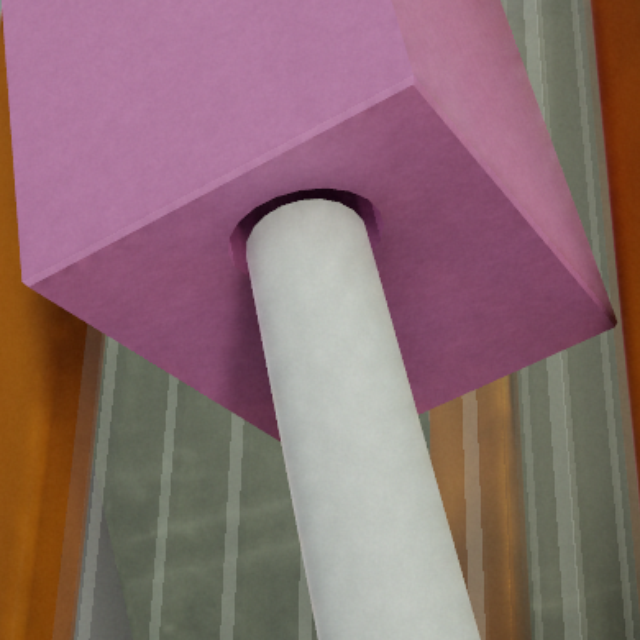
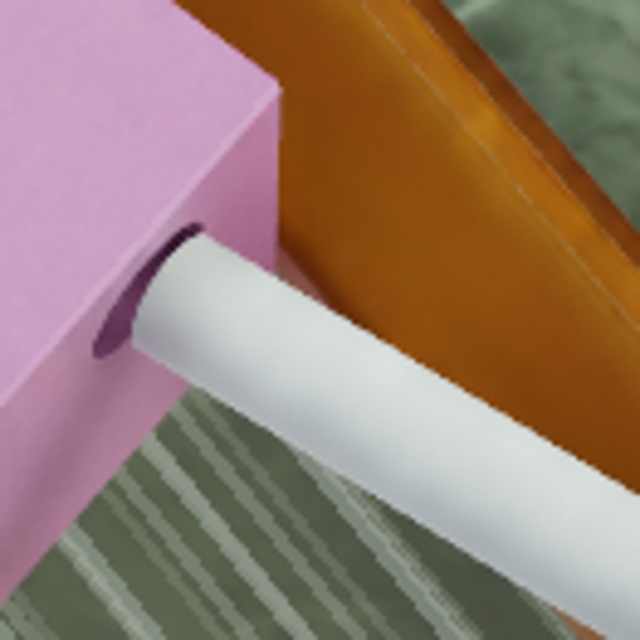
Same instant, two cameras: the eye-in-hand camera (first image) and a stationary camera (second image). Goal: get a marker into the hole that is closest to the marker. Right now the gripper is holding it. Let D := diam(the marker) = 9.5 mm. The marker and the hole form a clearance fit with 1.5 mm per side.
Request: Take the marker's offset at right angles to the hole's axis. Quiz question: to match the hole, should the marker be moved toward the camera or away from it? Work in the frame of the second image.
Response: Away from it
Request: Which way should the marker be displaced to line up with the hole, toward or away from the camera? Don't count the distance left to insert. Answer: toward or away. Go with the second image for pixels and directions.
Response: away
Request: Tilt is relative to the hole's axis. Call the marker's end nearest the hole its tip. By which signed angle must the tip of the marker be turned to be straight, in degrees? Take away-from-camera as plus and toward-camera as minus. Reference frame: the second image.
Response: -7°
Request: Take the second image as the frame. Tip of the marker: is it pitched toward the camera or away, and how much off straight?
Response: Away, 7°
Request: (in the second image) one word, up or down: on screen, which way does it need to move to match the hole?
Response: down
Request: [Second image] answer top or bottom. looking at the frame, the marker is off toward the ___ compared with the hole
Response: top
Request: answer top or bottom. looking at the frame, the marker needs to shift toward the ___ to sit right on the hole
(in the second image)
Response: bottom
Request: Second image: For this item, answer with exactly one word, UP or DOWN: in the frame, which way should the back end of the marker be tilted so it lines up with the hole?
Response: DOWN
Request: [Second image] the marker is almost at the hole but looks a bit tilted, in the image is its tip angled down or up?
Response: its tip is angled down.
